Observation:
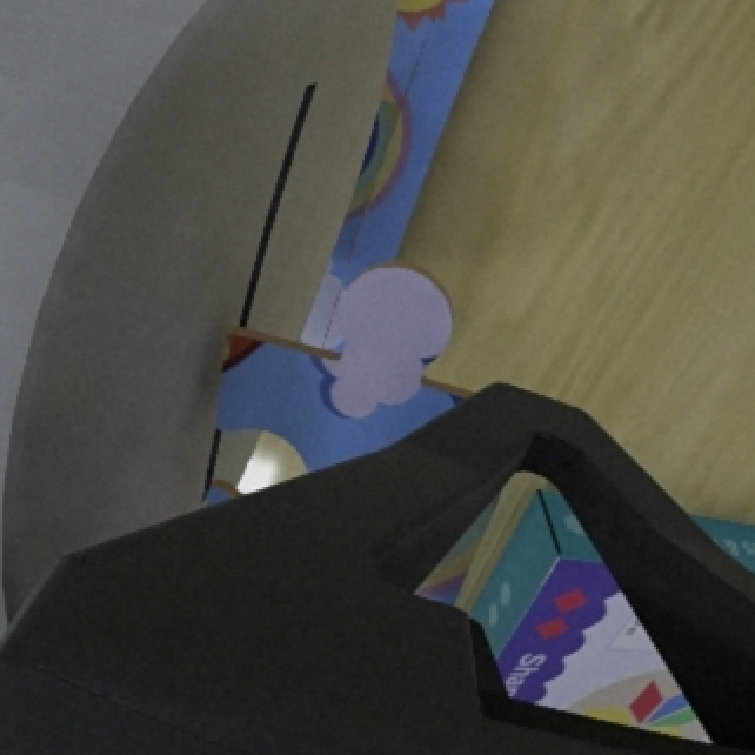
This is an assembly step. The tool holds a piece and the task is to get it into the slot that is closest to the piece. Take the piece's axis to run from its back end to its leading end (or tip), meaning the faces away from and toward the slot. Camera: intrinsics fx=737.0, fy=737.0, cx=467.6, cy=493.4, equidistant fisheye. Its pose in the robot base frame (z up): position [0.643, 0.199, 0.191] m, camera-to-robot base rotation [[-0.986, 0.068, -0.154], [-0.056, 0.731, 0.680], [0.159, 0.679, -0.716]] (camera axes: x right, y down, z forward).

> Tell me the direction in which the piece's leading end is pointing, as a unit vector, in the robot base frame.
[0.94, -0.23, -0.24]
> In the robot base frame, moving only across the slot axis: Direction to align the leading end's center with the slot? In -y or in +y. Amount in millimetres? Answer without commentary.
-y, 13.5 mm
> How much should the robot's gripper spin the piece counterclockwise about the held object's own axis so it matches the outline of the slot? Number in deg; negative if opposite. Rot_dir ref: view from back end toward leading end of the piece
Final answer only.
0.3
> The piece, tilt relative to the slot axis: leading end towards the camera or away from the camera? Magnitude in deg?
Away, 0.1°
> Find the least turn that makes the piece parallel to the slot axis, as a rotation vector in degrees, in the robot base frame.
[0, 3, -4]
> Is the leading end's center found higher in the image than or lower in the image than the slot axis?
Lower
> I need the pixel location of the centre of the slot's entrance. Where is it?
[243, 321]
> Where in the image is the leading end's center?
[213, 453]
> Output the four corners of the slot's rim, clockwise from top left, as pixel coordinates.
[306, 85], [317, 82], [210, 491], [200, 506]
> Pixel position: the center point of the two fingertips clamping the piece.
[483, 520]
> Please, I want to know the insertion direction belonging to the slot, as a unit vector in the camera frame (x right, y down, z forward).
[-0.92, -0.36, -0.14]
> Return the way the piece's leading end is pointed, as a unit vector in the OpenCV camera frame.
[-0.95, -0.27, -0.13]
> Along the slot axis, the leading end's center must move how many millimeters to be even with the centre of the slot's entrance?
3.4 mm
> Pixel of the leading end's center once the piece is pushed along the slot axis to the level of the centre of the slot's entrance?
[193, 445]
